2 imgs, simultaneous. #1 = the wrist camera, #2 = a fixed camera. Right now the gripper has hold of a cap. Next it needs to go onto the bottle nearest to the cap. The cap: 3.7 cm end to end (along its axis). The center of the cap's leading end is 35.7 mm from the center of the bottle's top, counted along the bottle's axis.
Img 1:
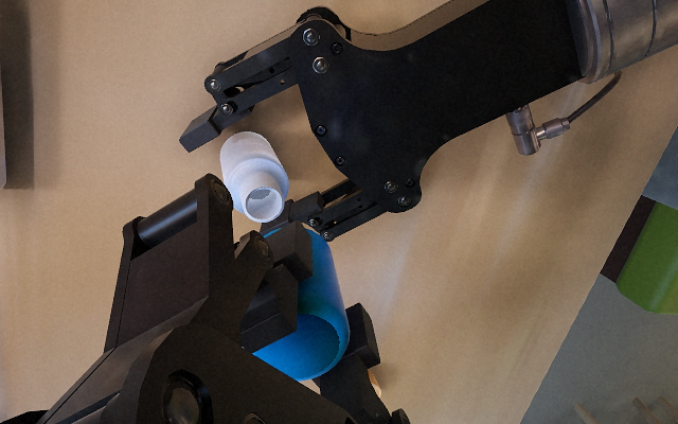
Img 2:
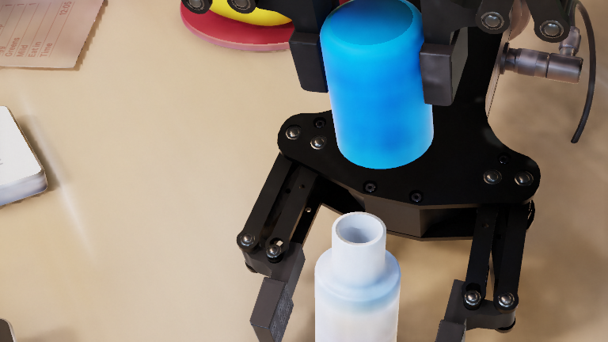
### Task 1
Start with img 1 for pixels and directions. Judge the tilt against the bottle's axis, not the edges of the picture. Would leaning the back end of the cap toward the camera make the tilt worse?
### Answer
Yes

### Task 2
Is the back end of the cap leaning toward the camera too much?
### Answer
Yes

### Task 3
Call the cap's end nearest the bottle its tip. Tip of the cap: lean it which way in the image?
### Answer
Left

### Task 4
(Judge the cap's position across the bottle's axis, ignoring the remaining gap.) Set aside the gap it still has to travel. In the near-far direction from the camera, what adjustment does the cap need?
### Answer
Move it nearer the camera.

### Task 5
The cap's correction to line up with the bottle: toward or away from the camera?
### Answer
Toward

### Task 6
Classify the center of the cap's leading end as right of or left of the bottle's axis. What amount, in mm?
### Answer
Right, 2 mm

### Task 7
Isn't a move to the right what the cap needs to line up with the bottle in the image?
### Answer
No
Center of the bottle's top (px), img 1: [263, 203]
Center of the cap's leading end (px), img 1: [291, 263]
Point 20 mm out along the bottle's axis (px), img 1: [272, 227]
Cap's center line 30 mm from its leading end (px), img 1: [296, 326]
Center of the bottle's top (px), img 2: [359, 229]
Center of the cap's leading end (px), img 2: [384, 135]
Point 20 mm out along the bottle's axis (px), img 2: [360, 176]
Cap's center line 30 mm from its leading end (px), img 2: [374, 44]
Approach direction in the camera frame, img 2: [0.01, 0.79, 0.62]
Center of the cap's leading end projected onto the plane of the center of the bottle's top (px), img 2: [379, 234]
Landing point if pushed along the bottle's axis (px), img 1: [273, 215]
